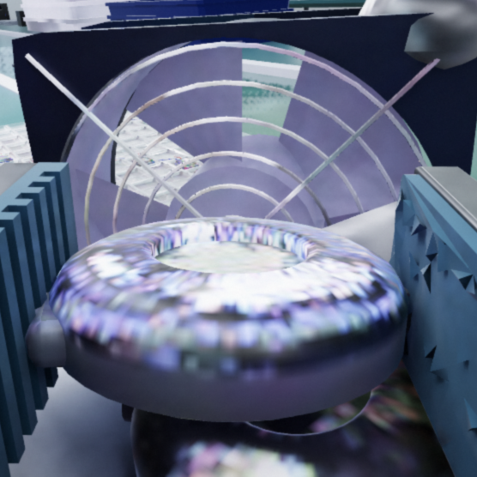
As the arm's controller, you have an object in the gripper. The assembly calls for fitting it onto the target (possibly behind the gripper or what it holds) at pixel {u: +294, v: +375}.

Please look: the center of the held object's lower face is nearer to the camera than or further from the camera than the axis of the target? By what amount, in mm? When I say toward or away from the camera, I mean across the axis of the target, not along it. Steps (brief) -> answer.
Leading end at [228, 330], target at [294, 375]
Gap along the axis ≈ 6.0 mm
Pushed straight on, it lands at [231, 367]
Its miss has a component of 10.7 px further from the camera
Scale that way ≈ 4.69 px/mm
Offset = 10.7 / 4.69 = 2.3 mm
So: 2.3 mm further
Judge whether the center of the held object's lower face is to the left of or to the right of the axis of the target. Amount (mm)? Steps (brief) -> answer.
Leading end at [228, 330], target at [294, 375]
Gap along the axis ≈ 6.0 mm
Pushed straight on, it lands at [231, 367]
Its miss has a component of 63.0 px to the left
Scale that way ≈ 7.35 px/mm
Offset = 63.0 / 7.35 = 8.6 mm
So: 8.6 mm left
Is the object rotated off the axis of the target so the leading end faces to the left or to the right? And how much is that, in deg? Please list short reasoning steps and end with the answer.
Leading end at [228, 330]
10 mm back along its center line: [229, 259]
If it were straight, that would be at [223, 264]
The difference has a component of 5.8 px to the right
At about 7.8 px/mm, that's 5.8 / 7.8 = 0.7 mm
Its top leans asin(0.7 / 10) = 4° that way, so its leading end points to the left
So: 4 degrees left
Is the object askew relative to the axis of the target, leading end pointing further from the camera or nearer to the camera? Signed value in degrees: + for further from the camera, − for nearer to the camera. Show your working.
If it were straight, the object would be seen about 56° from end-on
It's seen about 64° from end-on
Its top leans 64 - 56 = 8° further from the camera, so its leading end points nearer to the camera
So: -8
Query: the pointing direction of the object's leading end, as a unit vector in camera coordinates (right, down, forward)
[-0.02, 0.96, 0.26]
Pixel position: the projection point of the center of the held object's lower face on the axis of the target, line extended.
[293, 338]
